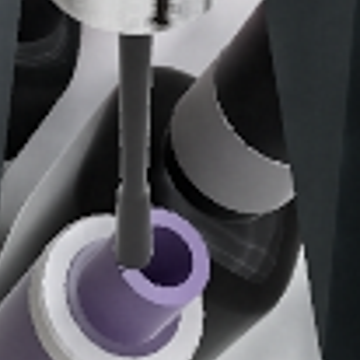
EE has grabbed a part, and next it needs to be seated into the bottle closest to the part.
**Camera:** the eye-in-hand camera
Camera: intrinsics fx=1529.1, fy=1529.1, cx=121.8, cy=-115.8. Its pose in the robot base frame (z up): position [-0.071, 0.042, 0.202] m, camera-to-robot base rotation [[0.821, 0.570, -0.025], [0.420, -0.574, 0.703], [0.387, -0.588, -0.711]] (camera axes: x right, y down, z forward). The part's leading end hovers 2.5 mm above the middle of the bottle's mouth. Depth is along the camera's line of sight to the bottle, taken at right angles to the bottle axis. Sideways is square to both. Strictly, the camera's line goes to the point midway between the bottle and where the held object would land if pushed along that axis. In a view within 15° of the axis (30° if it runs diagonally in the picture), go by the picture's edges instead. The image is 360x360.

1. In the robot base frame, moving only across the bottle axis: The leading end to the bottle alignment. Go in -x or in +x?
+x
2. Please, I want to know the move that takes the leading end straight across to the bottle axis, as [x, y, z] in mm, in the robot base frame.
[3.2, 3.5, 0.0]
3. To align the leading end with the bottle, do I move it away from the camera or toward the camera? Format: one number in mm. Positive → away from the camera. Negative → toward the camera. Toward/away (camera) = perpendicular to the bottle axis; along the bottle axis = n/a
4.1
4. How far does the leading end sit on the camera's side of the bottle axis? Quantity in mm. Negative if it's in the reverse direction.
4.1
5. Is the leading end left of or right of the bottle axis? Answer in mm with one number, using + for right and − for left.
-2.4
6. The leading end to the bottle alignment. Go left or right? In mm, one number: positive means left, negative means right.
-2.4
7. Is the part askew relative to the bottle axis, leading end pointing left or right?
Right
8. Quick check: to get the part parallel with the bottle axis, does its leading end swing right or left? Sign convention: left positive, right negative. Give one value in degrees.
19.8
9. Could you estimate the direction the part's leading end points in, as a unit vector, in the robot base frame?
[0.37, 0.12, -0.92]
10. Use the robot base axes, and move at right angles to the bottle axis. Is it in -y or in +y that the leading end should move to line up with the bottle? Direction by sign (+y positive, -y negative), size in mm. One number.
3.5
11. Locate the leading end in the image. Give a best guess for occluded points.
[133, 253]
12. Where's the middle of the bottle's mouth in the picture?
[162, 256]
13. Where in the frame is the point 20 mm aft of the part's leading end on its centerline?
[134, 146]
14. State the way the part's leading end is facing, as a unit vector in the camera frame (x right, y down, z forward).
[0.00, 0.68, 0.73]
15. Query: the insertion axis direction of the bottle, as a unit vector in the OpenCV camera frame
[-0.39, 0.59, 0.71]
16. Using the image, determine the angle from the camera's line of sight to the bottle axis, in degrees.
35.0
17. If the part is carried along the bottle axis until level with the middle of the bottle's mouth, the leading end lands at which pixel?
[124, 263]
